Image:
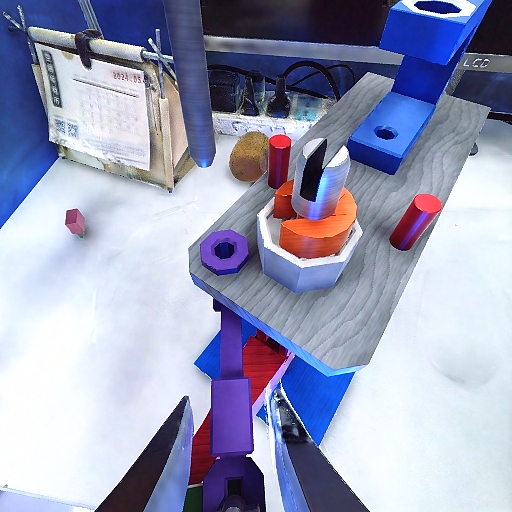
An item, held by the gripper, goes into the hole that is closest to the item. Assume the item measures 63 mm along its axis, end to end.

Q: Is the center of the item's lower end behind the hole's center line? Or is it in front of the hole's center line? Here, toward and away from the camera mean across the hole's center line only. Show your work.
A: Leading end at (204, 165), hole at (224, 248)
Gap along the axis ≈ 37.2 mm
Pushed straight in, it lands at (220, 244)
Its miss has a component of 4.6 px away from the viewer
Scale that way ≈ 2.15 px/mm
Offset = 4.6 / 2.15 = 2.1 mm
Final answer: behind
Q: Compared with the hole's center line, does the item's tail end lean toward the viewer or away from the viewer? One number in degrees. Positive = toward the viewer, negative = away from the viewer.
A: -14
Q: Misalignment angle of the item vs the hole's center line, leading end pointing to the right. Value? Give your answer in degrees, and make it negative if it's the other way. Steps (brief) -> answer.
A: Leading end at (204, 165)
30 mm back along its center line: (184, 23)
If it were straight, that would be at (178, 32)
The difference has a component of 7.5 px to the right
At about 5.25 px/mm, that's 7.5 / 5.25 = 1.4 mm
Its tail end leans asin(1.4 / 30) = 3° that way, so its leading end points to the left
Final answer: -3
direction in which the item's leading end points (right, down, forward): [0.01, 0.73, 0.68]
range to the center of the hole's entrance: 10.9 cm
